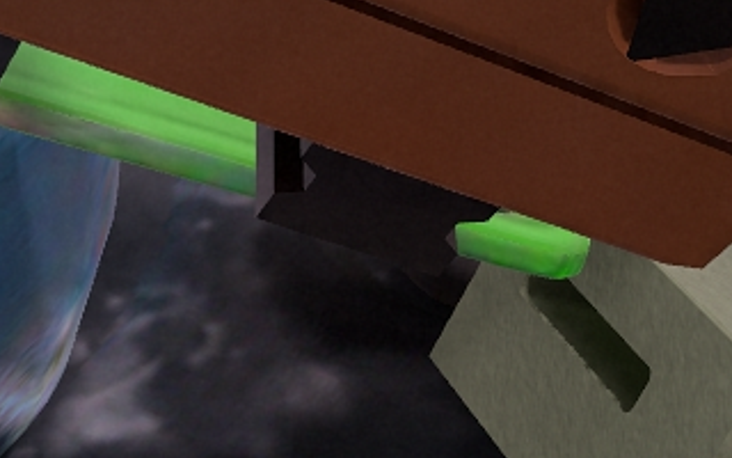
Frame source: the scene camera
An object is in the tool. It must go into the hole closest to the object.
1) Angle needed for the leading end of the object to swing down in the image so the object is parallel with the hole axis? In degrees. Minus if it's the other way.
-3
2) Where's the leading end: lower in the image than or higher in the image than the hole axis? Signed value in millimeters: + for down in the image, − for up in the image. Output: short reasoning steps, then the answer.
Leading end at x=580, y=240, hole at x=582, y=329
Gap along the axis ≈ 2.8 mm
Pushed straight in, it lands at x=600, y=245
Its miss has a component of 85.9 px up in the image
Scale that way ≈ 9.84 px/mm
Offset = 85.9 / 9.84 = 8.7 mm
Answer: -8.7
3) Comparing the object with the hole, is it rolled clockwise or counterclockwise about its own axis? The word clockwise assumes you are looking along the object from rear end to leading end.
counterclockwise
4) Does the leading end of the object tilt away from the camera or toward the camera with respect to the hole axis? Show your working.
If it were straight, the object would be seen about 48° from end-on
It's seen about 66° from end-on
Its rear end leans 66 - 48 = 18° away from the camera, so its leading end points toward the camera
Answer: toward
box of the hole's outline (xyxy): [517, 248, 654, 417]
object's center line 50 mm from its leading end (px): x=104, y=101
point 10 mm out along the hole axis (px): x=508, y=313
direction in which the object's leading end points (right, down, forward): [0.92, 0.26, 0.29]
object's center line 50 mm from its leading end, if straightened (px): x=151, y=133
